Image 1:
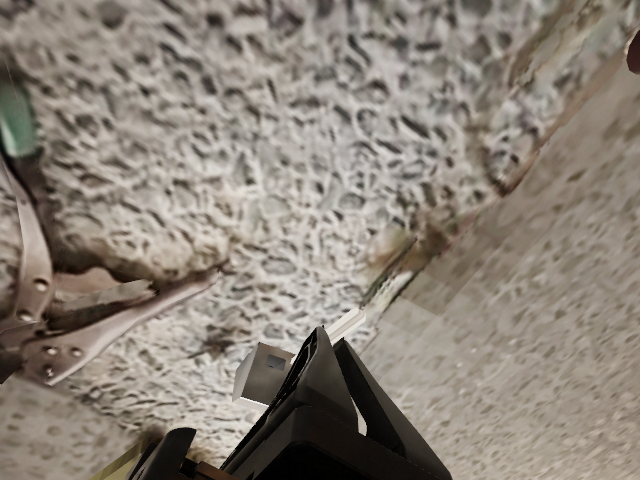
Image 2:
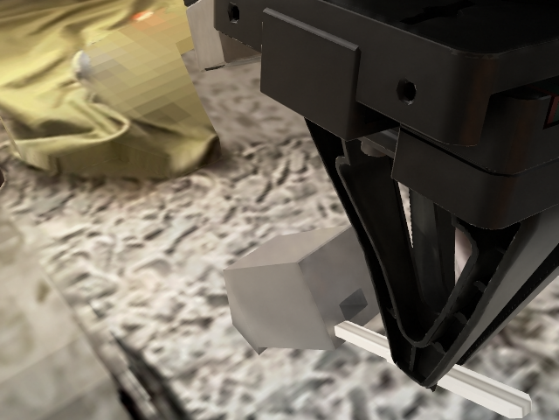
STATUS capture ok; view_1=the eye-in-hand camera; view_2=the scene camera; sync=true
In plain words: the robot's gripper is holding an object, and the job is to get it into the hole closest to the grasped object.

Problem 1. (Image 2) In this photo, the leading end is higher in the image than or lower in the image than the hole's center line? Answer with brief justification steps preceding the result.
Leading end at x=340, y=327, hole at x=353, y=304
Gap along the axis ≈ 1.9 mm
Pushed straight in, it lands at x=336, y=327
Its miss has a component of 22.7 px down in the image
Scale that way ≈ 3.19 px/mm
Offset = 22.7 / 3.19 = 7.1 mm
=> Lower
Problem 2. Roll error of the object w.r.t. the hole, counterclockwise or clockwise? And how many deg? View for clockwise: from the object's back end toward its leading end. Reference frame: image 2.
Clockwise, 7 degrees
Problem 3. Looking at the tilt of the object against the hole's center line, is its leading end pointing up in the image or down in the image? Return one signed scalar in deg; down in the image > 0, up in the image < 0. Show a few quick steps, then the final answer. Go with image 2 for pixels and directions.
Leading end at x=340, y=327
50 mm back along its center line: x=470, y=384
If it were straight, that would be at x=476, y=328
The difference has a component of 56.4 px down in the image
At about 4.07 px/mm, that's 56.4 / 4.07 = 13.9 mm
Its back end leans asin(13.9 / 50) = 16° that way, so its leading end points up in the image
=> -16
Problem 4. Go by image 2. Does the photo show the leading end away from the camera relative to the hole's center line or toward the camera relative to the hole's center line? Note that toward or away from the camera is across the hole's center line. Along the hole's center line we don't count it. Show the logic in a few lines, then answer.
Image 2: leading end at x=340, y=327, hole at x=353, y=304
Image 1: leading end at x=294, y=363, hole at x=275, y=362
Let g be the gap along the axis, d the offset away from image 2's camera, and s the offset downward in image 2
s ≈ 7.1 mm
In image 2 it looks -4.5 mm out along the axis: 0.7 g + 0.72 d - 0.02 s = -4.5
In image 1 it looks 6.7 mm across the axis (down is positive): -0.99 d - 0.16 s = 6.7
Solving: g = 1.9 mm, d = -7.9 mm
=> Toward
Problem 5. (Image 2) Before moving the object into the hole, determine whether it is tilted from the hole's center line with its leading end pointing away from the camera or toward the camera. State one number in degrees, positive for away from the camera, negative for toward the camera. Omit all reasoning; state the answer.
1
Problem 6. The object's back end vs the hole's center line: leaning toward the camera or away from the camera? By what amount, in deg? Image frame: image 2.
Toward, 1 degree
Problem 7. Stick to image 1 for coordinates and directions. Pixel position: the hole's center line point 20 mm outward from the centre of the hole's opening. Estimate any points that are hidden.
x=284, y=356
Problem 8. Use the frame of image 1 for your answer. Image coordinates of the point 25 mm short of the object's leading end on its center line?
x=315, y=347
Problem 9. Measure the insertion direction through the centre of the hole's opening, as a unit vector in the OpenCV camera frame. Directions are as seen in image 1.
[-0.35, 0.50, 0.79]
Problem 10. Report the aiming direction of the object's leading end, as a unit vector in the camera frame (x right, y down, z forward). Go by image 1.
[-0.52, 0.61, 0.60]
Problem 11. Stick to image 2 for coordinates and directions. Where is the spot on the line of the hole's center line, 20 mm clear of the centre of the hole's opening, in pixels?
x=400, y=303
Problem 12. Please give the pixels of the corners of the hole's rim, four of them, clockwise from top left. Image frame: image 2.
x=338, y=304, x=360, y=287, x=368, y=304, x=346, y=322
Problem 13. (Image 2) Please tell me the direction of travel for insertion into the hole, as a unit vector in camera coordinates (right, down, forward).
[-0.62, 0.13, 0.78]
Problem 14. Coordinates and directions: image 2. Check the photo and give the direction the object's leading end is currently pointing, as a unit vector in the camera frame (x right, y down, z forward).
[-0.58, -0.15, 0.80]
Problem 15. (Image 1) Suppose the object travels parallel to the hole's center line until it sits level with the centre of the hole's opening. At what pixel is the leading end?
x=293, y=364
